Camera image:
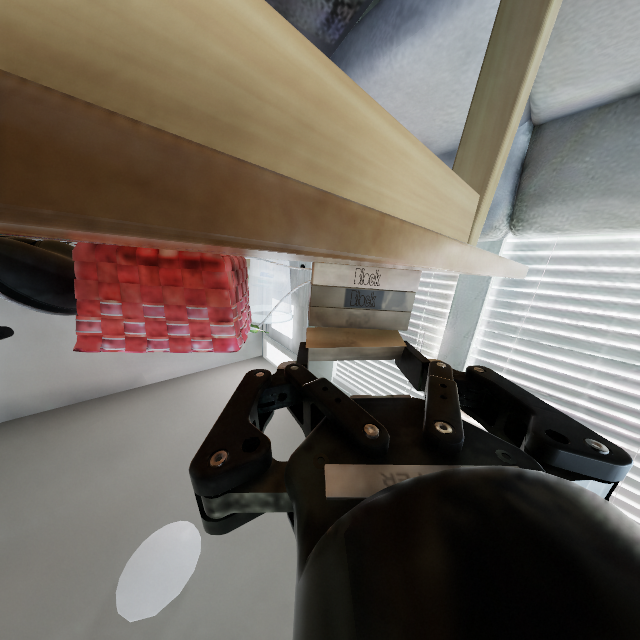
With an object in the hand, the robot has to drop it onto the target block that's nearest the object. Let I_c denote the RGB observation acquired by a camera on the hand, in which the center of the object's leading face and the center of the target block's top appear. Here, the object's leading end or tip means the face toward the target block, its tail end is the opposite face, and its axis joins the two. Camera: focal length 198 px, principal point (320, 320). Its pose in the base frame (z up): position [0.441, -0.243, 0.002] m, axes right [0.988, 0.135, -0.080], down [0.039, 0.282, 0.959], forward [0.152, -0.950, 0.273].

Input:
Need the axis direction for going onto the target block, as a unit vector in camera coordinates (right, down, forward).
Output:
[0.08, -0.96, -0.27]

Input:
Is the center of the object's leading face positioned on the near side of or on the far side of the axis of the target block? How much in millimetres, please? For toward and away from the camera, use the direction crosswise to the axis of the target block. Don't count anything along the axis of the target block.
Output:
Can't tell exactly from this view: somewhere between 14.0 mm to the near side and 1.0 mm to the near side. I'd look again from closer, or from another side.

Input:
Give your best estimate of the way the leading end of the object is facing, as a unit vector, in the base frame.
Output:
[-0.11, 0.33, -0.94]

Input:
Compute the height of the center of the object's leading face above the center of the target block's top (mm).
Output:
8.8 mm

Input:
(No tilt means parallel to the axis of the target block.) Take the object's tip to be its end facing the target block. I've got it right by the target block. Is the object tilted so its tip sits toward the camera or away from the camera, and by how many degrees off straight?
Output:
Tip toward the camera, 21°

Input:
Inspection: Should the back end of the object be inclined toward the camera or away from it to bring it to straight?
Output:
The back end should be inclined 21° toward the camera.

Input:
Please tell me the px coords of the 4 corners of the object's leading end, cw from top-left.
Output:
(306, 327), (395, 325), (407, 346), (305, 347)

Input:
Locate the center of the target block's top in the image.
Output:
(355, 323)

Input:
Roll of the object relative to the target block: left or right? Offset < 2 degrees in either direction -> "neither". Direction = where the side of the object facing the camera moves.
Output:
left

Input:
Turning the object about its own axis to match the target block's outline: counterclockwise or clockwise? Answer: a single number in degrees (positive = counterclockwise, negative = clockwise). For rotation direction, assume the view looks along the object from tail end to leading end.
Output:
-3

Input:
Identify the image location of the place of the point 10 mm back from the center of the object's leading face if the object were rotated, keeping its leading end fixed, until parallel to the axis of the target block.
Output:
(352, 347)

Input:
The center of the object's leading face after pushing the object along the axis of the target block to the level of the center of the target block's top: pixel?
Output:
(355, 325)

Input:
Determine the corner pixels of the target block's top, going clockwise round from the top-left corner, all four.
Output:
(307, 317), (393, 321), (408, 331), (308, 326)

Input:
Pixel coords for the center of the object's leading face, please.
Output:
(354, 336)

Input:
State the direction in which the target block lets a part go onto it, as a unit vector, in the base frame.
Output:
[0.00, 0.00, -1.00]

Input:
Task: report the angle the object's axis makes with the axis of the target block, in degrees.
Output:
21 degrees
